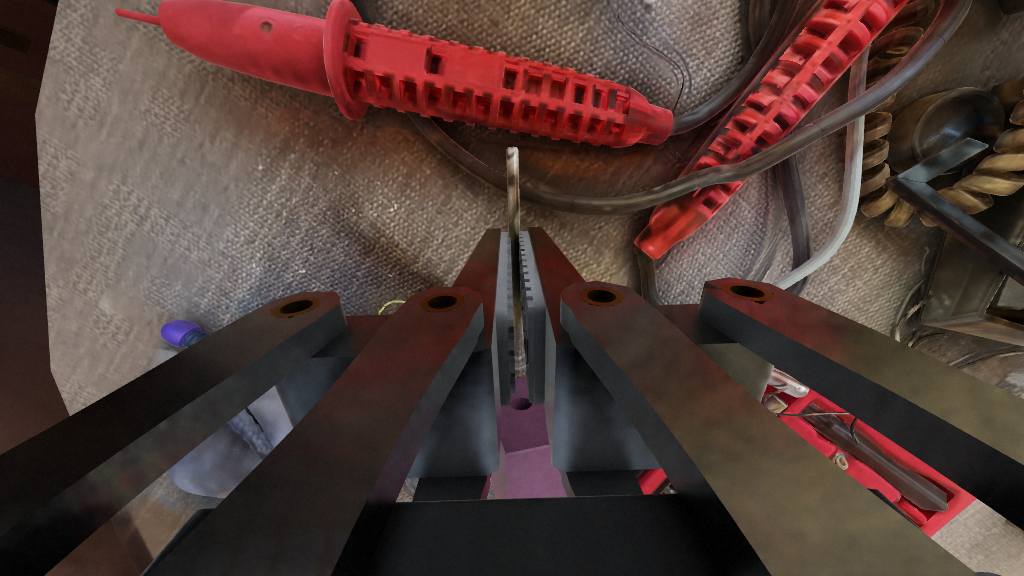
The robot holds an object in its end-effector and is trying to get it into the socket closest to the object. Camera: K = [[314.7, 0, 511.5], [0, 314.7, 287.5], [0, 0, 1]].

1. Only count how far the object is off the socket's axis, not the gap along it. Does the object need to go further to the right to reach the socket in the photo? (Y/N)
Y

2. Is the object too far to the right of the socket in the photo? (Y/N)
N

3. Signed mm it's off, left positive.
1 mm

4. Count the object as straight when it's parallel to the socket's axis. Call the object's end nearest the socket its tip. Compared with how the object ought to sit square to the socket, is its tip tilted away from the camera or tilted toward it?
Away from the camera

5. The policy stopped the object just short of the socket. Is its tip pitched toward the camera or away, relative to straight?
Its tip is pitched away from the camera.

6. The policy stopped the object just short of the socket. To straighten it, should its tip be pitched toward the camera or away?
Its tip should be pitched toward the camera.

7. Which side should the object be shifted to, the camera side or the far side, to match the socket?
The far side, 8 mm.

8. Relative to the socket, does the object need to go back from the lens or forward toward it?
Back from the lens, 8 mm.
